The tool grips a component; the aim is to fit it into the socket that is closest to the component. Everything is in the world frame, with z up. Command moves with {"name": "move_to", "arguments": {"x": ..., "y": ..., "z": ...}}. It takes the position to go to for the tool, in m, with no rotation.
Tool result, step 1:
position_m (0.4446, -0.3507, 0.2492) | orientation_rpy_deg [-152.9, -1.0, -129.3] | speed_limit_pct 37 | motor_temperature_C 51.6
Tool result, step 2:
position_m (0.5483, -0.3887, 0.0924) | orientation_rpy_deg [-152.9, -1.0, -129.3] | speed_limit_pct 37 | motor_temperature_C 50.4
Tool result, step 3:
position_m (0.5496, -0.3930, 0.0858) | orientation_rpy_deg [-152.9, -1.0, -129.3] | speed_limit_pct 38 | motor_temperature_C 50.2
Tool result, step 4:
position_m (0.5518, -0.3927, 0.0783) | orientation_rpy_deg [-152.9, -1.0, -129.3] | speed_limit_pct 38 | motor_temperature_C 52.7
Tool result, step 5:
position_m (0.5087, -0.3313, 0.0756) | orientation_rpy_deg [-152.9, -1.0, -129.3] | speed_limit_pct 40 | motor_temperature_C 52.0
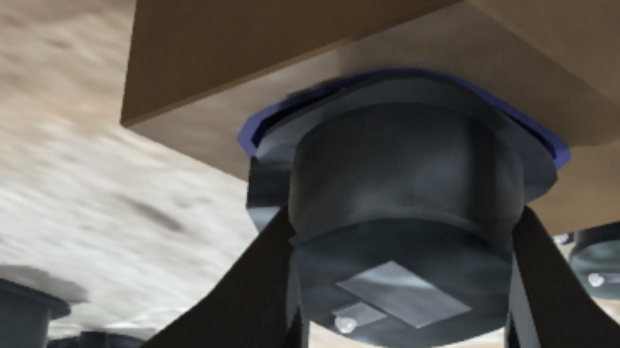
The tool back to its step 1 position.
{"name": "move_to", "arguments": {"x": 0.4446, "y": -0.3507, "z": 0.2492}}
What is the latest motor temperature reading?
52.0 C
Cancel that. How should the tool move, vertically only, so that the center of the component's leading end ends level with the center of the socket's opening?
{"name": "move_to", "arguments": {"x": 0.5087, "y": -0.3313, "z": 0.0717}}
